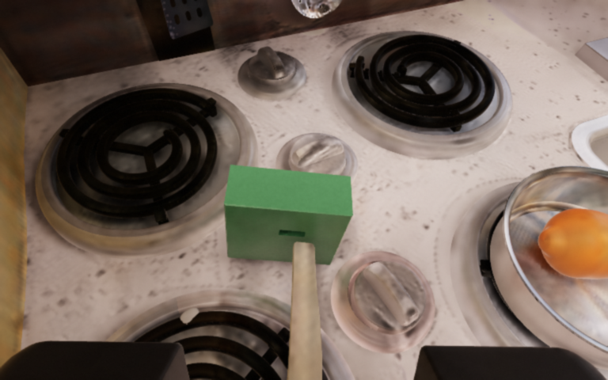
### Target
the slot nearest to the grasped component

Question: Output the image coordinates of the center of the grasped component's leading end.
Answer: [303, 244]
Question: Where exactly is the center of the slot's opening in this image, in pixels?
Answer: [292, 233]
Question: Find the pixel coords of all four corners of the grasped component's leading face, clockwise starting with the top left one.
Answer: [293, 241], [314, 243], [313, 247], [293, 245]
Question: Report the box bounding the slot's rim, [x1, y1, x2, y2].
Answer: [278, 229, 305, 237]
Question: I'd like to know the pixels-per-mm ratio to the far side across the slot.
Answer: 1.0
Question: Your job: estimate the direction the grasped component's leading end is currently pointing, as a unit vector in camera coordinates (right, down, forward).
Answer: [0.01, -0.73, 0.68]
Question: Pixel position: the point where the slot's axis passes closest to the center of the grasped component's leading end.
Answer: [291, 237]
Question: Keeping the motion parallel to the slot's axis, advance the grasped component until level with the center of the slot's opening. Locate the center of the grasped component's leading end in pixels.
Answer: [303, 240]
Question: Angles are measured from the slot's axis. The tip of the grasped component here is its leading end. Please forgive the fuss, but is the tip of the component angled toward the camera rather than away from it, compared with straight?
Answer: No
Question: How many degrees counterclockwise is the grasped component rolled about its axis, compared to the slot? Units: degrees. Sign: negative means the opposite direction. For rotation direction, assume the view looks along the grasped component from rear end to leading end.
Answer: -1
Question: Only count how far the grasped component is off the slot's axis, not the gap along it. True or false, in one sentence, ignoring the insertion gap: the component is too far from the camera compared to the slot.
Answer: True, it is too far from the camera.
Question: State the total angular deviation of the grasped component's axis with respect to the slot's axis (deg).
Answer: 8°
